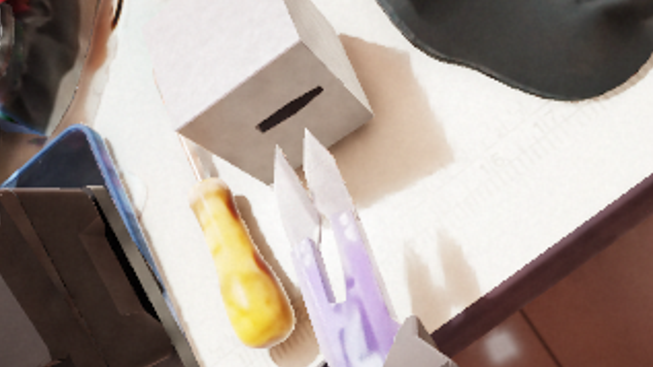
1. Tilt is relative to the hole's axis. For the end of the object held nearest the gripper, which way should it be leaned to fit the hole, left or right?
right
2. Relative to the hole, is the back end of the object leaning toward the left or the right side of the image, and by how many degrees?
Toward the left side, 2 degrees
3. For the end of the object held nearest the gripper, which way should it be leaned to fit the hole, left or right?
right
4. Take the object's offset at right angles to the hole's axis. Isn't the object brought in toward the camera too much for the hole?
Yes
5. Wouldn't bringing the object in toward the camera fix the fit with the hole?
No
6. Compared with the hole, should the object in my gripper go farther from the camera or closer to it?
It should go farther from the camera.
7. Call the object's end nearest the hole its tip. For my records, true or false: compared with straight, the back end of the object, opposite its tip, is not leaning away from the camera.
False
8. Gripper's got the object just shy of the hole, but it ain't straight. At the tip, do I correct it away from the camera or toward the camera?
Away
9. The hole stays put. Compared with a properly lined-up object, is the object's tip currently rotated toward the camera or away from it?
The tip is rotated 3° toward the camera.
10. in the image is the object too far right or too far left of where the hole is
too far left
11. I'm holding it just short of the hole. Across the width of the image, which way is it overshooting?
To the left.
